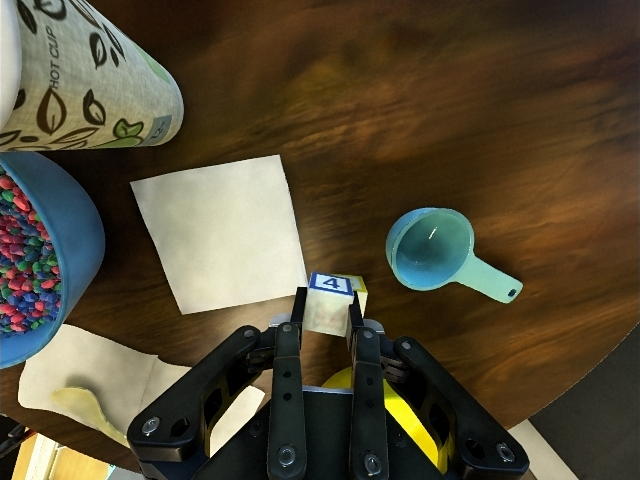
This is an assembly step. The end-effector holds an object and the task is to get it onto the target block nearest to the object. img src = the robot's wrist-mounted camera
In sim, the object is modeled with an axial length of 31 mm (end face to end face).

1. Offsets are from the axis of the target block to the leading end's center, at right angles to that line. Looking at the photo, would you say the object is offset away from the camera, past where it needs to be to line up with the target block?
No
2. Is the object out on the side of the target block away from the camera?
No
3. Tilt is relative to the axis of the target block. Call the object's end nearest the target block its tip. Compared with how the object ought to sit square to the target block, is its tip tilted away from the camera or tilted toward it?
Away from the camera
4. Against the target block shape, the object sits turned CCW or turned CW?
CW
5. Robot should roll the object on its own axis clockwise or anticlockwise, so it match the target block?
anticlockwise
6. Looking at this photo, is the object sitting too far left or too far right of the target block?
It's sitting too far left.
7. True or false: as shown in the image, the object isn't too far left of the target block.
False
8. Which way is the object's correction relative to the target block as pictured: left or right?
Right
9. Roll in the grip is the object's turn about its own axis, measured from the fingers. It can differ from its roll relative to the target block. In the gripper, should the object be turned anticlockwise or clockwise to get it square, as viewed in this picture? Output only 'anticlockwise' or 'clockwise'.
anticlockwise
